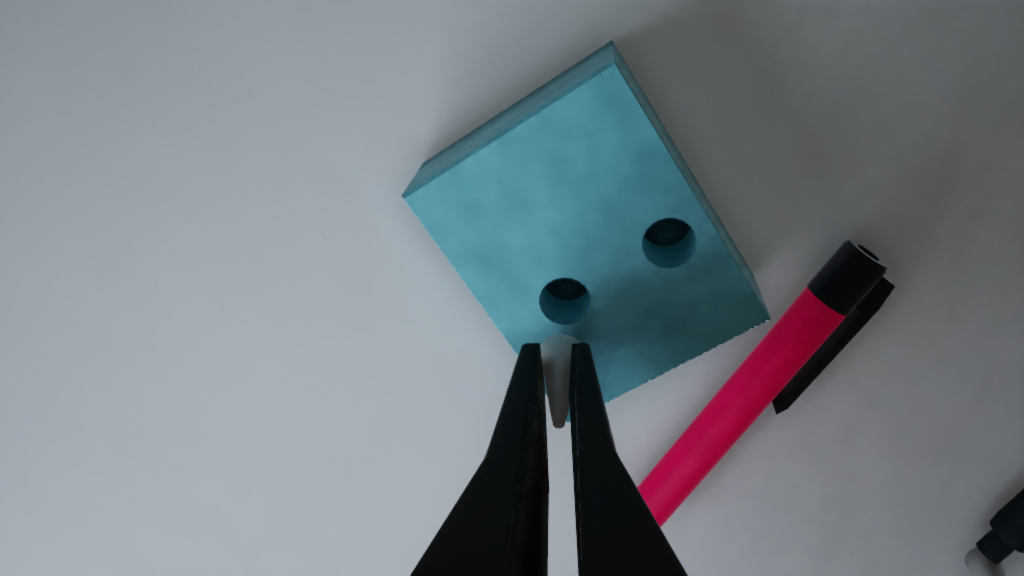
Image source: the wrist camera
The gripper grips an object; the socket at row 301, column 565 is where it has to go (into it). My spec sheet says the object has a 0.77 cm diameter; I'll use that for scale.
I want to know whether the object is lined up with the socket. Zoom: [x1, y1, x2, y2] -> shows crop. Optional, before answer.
[430, 210, 690, 470]
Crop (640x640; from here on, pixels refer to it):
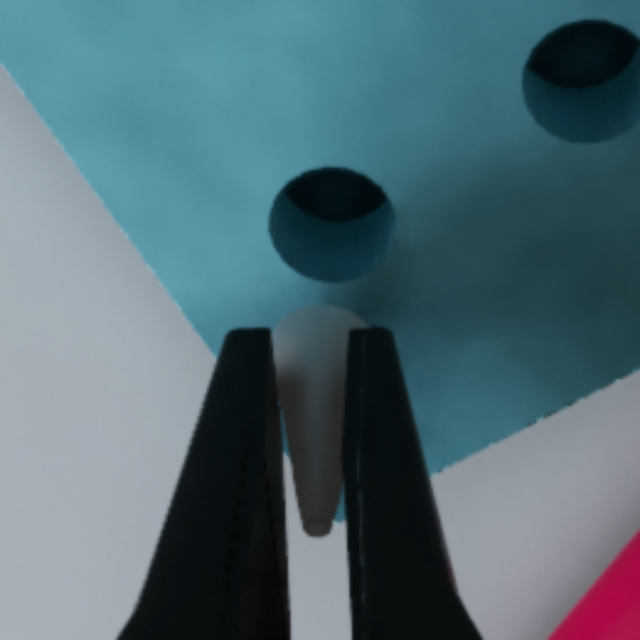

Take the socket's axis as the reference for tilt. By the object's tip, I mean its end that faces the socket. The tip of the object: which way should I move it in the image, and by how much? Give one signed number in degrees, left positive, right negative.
-2°

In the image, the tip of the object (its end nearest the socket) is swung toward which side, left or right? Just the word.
left

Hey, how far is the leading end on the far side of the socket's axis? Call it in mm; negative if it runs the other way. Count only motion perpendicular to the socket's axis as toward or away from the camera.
+8

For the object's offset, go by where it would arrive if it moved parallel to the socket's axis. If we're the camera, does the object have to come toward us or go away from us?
toward us

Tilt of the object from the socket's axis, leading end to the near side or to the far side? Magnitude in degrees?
15° to the near side

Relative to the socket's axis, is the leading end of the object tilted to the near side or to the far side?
Near side
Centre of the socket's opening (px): [332, 225]
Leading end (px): [322, 341]
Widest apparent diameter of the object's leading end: 100 px
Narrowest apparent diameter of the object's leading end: 72 px
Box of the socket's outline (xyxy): [269, 167, 395, 282]
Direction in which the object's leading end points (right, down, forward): [0.07, -0.63, 0.77]
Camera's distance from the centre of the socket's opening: 16.8 cm
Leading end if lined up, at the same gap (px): [330, 248]
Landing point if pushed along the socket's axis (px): [324, 317]
